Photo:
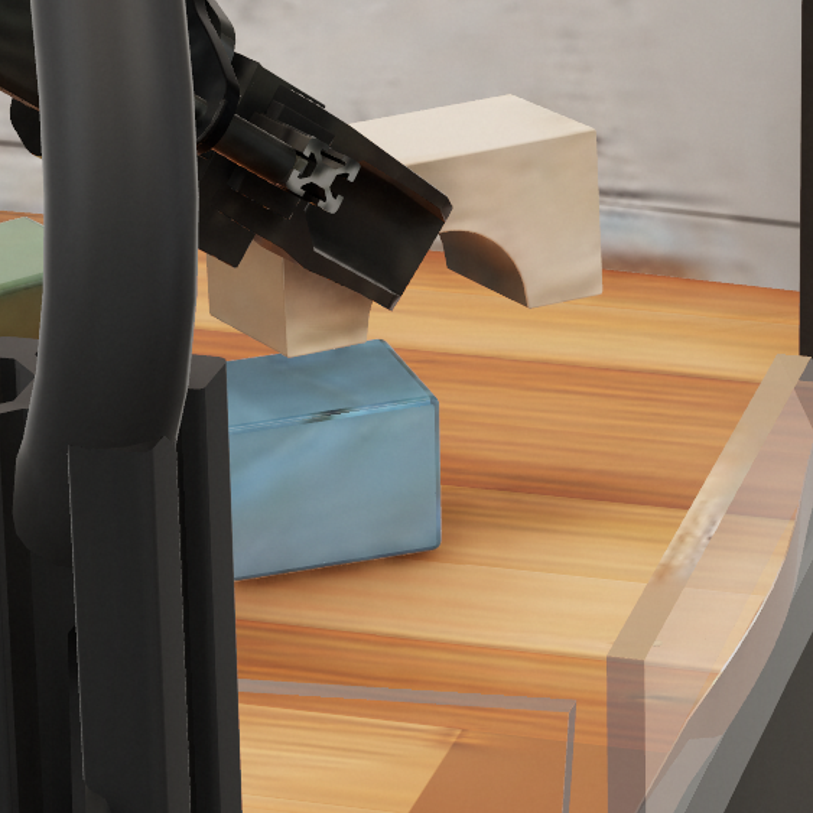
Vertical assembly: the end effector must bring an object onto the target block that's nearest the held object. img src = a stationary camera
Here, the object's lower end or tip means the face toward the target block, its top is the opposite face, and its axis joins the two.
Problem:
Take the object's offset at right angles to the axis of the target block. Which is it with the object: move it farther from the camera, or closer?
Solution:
Move it closer to the camera, 9.1 mm.
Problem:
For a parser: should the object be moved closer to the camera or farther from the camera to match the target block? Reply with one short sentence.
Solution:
It should be moved closer to the camera.
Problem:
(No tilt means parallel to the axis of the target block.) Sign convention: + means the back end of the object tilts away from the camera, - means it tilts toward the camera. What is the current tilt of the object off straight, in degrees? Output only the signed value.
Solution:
+5.1
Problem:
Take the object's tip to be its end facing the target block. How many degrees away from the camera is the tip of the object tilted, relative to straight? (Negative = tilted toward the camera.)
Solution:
-5.1°
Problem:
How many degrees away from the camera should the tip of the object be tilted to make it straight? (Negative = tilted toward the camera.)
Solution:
5.1°
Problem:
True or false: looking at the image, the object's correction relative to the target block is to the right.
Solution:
False
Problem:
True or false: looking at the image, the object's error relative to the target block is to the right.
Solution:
True
